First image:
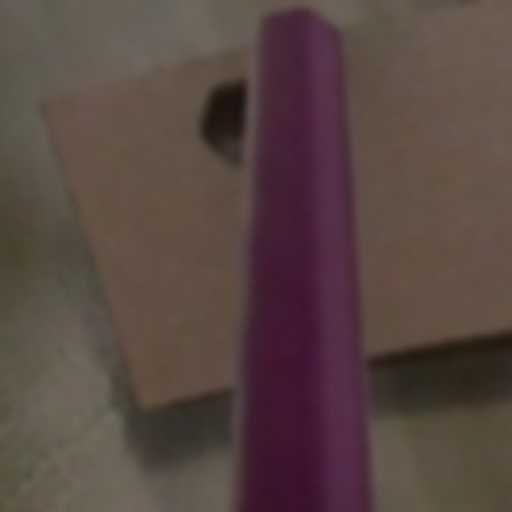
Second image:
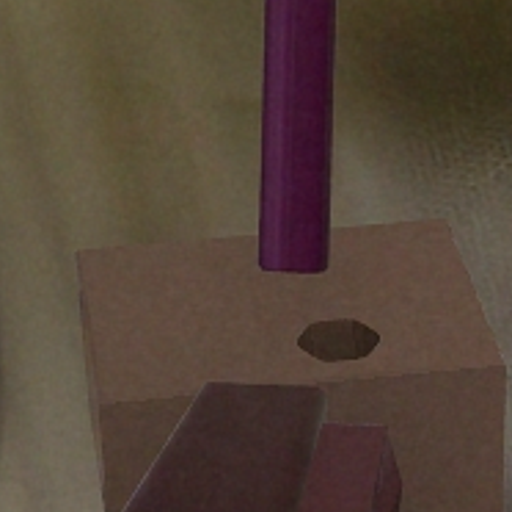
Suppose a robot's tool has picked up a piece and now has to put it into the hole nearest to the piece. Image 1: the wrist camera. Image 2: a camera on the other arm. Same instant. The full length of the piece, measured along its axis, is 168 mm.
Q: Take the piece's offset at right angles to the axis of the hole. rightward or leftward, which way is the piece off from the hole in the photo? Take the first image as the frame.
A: rightward
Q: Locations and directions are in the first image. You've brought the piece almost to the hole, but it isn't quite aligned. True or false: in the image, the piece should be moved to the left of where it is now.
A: True
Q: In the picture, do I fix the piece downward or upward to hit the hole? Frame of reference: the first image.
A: Fix it downward in the picture.
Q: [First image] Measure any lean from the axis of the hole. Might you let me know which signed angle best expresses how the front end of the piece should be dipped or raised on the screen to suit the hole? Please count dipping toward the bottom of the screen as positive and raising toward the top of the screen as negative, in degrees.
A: +25.7°
